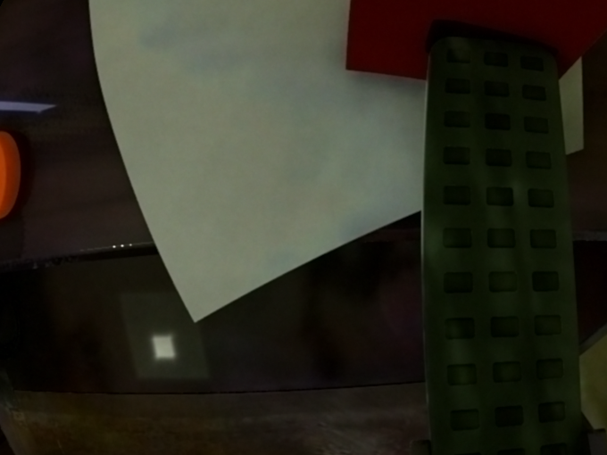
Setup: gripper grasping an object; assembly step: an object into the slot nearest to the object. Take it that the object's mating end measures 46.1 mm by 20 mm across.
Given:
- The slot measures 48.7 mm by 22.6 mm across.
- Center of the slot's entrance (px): (490, 48)
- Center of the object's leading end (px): (490, 52)
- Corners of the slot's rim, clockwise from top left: (433, 16), (561, 48), (536, 78), (421, 53)
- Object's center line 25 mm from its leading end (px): (491, 106)
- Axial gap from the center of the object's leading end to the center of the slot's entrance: 2 mm
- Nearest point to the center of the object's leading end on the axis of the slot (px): (489, 53)
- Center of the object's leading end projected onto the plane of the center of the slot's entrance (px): (491, 48)
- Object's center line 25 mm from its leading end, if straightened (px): (487, 106)

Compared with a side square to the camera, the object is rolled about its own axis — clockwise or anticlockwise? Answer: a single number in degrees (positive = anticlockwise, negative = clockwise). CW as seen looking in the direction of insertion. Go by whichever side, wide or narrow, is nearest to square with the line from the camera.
-11.9

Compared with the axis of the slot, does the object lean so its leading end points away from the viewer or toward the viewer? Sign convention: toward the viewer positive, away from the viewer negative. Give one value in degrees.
+0.4

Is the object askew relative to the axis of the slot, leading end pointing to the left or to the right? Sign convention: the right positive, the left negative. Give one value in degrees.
-3.5

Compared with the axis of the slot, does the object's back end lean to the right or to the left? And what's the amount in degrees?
3.5 degrees right

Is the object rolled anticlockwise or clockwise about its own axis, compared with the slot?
Anticlockwise
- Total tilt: 3.5 degrees
